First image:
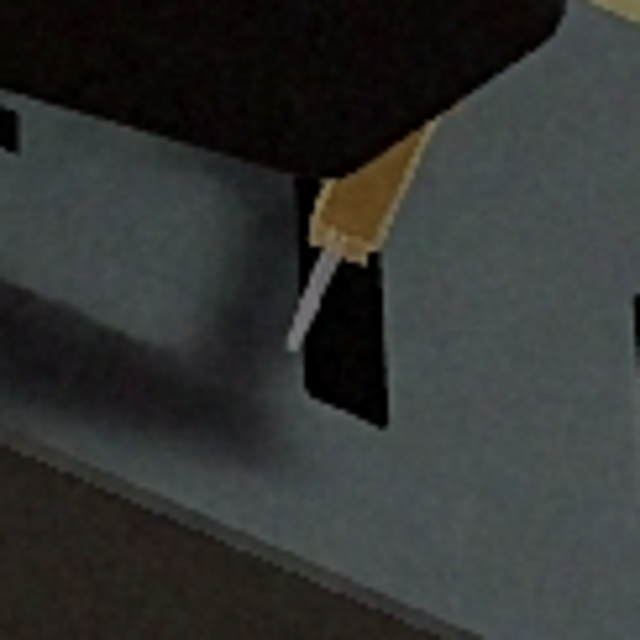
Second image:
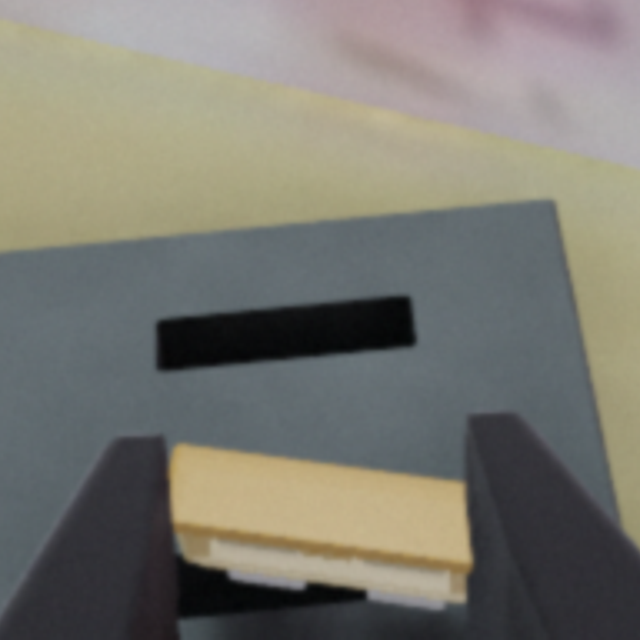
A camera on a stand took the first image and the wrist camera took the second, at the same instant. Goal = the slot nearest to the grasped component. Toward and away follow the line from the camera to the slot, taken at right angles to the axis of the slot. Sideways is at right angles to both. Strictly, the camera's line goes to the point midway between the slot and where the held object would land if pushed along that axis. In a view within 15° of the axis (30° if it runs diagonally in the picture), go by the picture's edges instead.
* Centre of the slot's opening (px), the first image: [341, 281]
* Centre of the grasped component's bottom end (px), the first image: [320, 267]
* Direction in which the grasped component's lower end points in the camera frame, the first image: [-0.34, 0.73, 0.59]
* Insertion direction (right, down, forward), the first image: [-0.51, 0.67, 0.54]
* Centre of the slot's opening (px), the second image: [301, 574]
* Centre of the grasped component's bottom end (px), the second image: [336, 590]
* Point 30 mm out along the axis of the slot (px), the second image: [268, 317]
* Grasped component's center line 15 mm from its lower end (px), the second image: [326, 519]
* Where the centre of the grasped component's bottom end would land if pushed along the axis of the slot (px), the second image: [337, 602]
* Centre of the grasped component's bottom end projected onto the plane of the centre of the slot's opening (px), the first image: [301, 293]

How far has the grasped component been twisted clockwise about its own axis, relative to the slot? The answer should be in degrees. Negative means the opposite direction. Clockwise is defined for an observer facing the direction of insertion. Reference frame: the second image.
13

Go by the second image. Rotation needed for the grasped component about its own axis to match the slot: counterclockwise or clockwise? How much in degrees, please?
Counterclockwise, 13°

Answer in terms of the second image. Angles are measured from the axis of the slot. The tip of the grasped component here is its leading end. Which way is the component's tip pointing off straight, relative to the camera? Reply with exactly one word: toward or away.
away

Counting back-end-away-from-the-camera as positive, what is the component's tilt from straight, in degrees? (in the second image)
-11 degrees

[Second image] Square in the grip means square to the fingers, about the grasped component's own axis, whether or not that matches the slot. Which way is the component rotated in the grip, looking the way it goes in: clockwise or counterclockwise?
clockwise

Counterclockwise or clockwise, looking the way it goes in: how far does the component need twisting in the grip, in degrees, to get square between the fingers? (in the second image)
counterclockwise, 12 degrees

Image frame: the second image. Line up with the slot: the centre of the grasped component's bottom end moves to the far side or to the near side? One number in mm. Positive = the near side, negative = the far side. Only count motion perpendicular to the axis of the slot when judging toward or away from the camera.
-2.2
